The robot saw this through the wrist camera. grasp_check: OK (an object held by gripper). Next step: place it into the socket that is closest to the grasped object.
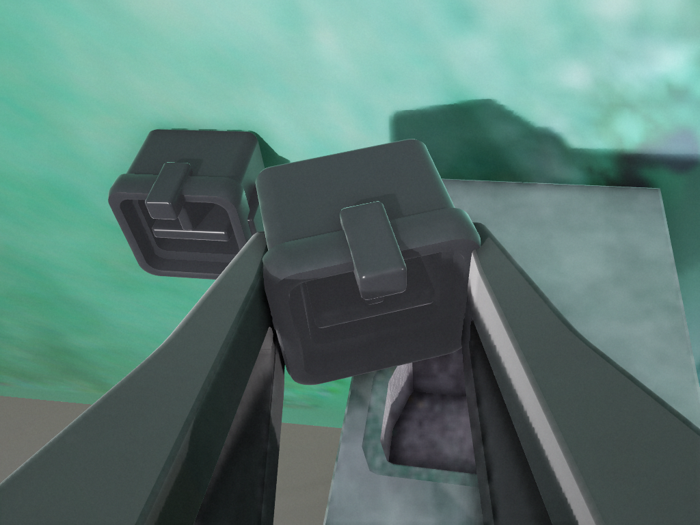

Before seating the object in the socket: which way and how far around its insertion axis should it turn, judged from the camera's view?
clockwise 22°
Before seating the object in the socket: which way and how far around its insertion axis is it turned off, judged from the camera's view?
counterclockwise 22°
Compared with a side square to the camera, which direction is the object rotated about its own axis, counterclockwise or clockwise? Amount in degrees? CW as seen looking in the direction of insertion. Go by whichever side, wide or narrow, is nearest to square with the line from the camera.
9° counterclockwise
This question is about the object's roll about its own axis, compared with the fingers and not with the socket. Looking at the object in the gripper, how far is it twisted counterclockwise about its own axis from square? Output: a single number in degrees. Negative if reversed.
13
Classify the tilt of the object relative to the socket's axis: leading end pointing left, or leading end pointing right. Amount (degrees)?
1° left
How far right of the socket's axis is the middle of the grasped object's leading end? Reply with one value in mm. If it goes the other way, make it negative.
-19.4
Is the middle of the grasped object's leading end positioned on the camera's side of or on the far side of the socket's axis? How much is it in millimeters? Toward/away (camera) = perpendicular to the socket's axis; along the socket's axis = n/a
10.3 mm to the far side
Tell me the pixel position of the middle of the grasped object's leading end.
(367, 317)
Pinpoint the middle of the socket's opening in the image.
(481, 407)
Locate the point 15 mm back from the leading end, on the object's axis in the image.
(362, 260)
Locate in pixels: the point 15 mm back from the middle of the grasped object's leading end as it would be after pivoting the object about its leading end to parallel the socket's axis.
(360, 259)
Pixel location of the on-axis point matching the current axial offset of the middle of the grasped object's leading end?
(485, 368)
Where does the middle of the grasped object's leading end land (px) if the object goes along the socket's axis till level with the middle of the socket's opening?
(372, 356)
